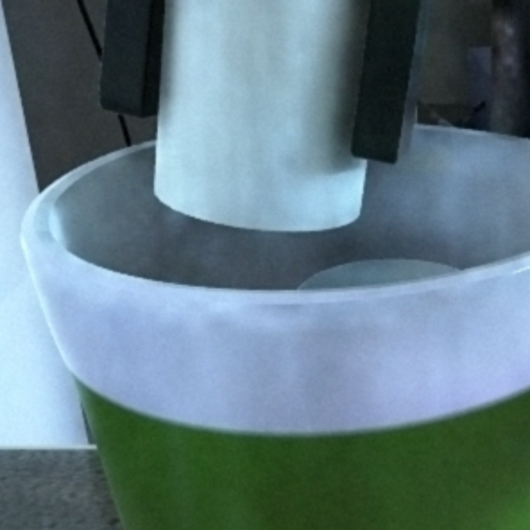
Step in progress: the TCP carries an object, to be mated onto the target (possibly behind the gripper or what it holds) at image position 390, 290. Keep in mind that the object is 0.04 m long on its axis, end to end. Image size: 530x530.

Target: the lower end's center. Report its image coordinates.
[259, 199]
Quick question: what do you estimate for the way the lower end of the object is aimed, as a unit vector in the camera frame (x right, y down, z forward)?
[-0.14, 0.91, 0.39]
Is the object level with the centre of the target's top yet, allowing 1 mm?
no
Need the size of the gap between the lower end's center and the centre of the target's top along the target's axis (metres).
0.017
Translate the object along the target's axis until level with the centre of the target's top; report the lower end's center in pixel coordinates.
[266, 289]
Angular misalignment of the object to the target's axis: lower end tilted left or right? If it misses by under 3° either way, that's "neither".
left
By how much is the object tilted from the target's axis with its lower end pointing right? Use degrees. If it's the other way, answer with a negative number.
-10
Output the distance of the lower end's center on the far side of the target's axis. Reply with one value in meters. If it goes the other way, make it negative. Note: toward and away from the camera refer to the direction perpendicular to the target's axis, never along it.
0.003
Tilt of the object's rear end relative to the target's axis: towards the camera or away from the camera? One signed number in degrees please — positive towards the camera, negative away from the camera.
-2
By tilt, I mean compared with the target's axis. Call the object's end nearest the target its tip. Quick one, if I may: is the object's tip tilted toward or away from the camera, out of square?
Toward
